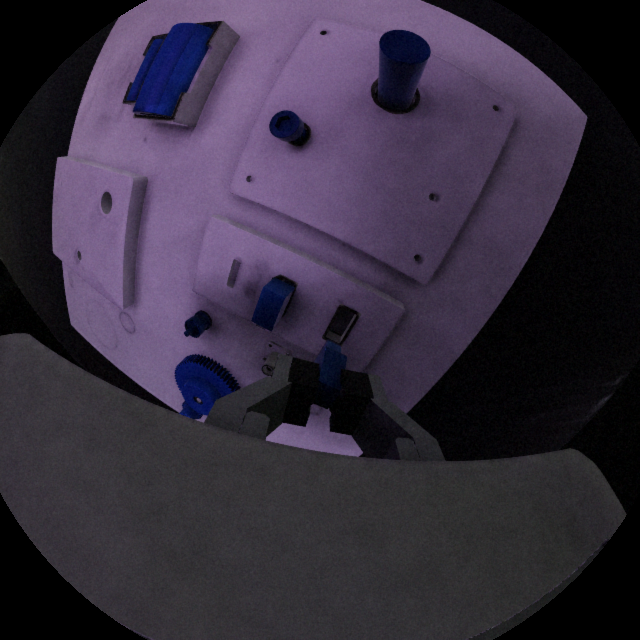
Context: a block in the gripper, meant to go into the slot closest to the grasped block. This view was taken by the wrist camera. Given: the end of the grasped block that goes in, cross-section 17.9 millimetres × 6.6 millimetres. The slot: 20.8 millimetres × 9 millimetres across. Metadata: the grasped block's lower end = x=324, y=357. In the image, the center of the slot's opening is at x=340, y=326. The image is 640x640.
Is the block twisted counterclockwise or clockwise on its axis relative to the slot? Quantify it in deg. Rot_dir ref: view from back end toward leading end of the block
clockwise, 3°
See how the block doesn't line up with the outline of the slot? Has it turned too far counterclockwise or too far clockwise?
clockwise
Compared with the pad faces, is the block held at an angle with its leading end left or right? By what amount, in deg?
0°
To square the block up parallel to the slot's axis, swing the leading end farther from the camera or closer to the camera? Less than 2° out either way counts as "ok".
closer
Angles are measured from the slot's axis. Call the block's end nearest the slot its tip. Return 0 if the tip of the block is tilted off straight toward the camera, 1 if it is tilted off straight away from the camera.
1
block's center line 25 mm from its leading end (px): x=323, y=394
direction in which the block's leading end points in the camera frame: [0.02, -0.38, 0.92]
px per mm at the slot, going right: 1.9
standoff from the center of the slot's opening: 30.2 mm
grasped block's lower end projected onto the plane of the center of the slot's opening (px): x=334, y=325
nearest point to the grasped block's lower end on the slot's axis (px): x=332, y=359
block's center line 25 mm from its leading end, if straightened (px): x=311, y=397
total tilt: 11°
